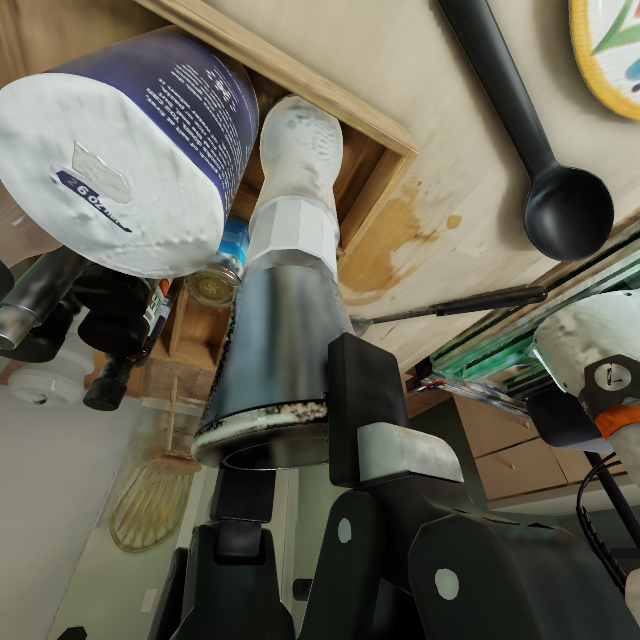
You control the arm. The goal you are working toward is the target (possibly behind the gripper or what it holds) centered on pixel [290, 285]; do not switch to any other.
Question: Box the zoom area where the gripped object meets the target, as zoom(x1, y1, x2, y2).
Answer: zoom(160, 180, 460, 480)
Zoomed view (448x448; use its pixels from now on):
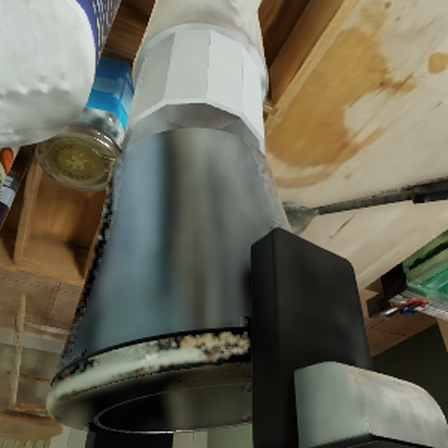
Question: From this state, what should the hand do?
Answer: Tilt the gripped object's tail end 6.8 degrees left and 4.5 degrees to the near side, pivoting on its leading end. Move the gripped object 6 mm to the near side. Then slide it straight on.
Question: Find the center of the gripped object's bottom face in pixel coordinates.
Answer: [191, 185]
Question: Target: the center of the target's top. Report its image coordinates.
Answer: [195, 157]
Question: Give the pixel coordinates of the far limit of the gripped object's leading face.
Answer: [187, 229]
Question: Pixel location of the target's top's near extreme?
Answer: [200, 97]
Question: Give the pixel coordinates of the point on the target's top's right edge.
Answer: [265, 163]
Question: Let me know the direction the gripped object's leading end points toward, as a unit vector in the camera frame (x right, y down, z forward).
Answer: [-0.11, -0.82, 0.57]
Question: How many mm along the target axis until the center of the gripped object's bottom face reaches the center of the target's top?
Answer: 5 mm
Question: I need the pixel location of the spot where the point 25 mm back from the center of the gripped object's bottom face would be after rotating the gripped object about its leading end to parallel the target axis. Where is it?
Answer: [185, 256]
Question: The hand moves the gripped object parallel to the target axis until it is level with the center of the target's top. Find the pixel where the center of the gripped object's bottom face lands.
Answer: [192, 172]
